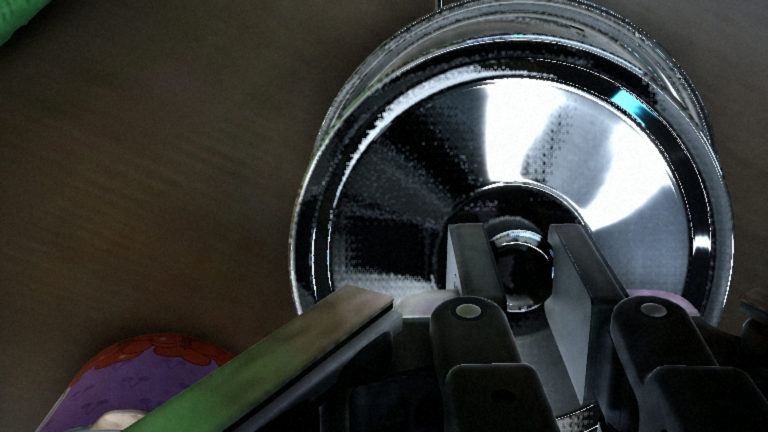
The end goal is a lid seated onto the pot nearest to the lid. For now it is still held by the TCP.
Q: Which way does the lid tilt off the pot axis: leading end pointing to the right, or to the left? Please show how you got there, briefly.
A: Leading end at x=509, y=258
10 mm back along its center line: x=516, y=270
If it were straight, that would be at x=518, y=273
The difference has a component of 2.2 px to the left
At about 4.67 px/mm, that's 2.2 / 4.67 = 0.5 mm
Its tail end leans asin(0.5 / 10) = 3° that way, so its leading end points to the right
Final answer: Right
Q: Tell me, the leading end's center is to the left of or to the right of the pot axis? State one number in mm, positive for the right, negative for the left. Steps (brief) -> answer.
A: Leading end at x=509, y=258, pot at x=514, y=208
Gap along the axis ≈ 13.5 mm
Pushed straight on, it lands at x=498, y=240
Its miss has a component of 15.1 px to the left
Scale that way ≈ 4.14 px/mm
Offset = 15.1 / 4.14 = 3.6 mm
Final answer: -3.6
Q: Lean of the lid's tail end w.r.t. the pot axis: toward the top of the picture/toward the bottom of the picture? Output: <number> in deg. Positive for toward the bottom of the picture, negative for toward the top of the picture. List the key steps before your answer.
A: Leading end at x=509, y=258
10 mm back along its center line: x=516, y=270
If it were straight, that would be at x=518, y=273
The difference has a component of 3.2 px toward the top of the picture
At about 4.45 px/mm, that's 3.2 / 4.45 = 0.7 mm
Its tail end leans asin(0.7 / 10) = 4° that way, so its leading end points toward the bottom of the picture
Final answer: -4
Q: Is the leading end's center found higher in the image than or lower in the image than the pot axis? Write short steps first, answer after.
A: Leading end at x=509, y=258, pot at x=514, y=208
Gap along the axis ≈ 13.5 mm
Pushed straight on, it lands at x=498, y=240
Its miss has a component of 31.7 px toward the bottom of the picture
Scale that way ≈ 4.01 px/mm
Offset = 31.7 / 4.01 = 7.9 mm
Final answer: Lower
